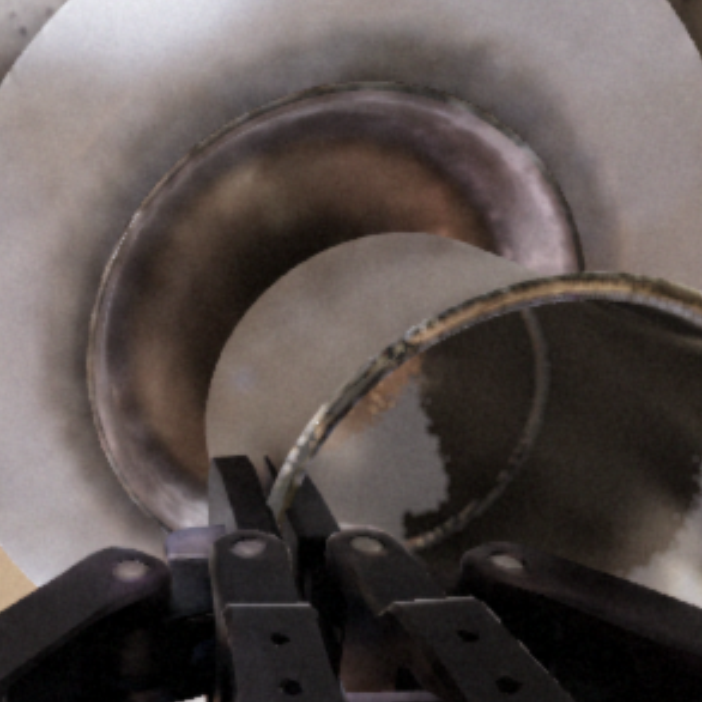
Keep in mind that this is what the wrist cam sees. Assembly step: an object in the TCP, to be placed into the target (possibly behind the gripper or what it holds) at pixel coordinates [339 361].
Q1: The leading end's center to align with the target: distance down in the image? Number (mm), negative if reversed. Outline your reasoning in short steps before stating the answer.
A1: Leading end at (375, 409), target at (339, 361)
Gap along the axis ≈ 3.5 mm
Pushed straight in, it lands at (370, 404)
Its miss has a component of 44.7 px down in the image
Scale that way ≈ 3.63 px/mm
Offset = 44.7 / 3.63 = 12.3 mm
So: -12.3
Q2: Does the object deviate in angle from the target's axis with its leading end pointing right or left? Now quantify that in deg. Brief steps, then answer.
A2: Leading end at (375, 409)
50 mm back along its center line: (459, 488)
If it were straight, that would be at (463, 488)
The difference has a component of 3.5 px left
At about 4.57 px/mm, that's 3.5 / 4.57 = 0.8 mm
Its back end leans asin(0.8 / 50) = 1° that way, so its leading end points right
So: Right, 1°
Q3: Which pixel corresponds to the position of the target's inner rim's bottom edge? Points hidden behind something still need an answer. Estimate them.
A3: (314, 572)
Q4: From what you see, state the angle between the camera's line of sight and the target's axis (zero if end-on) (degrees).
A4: 26°
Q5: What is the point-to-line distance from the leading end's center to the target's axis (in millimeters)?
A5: 15.8 mm
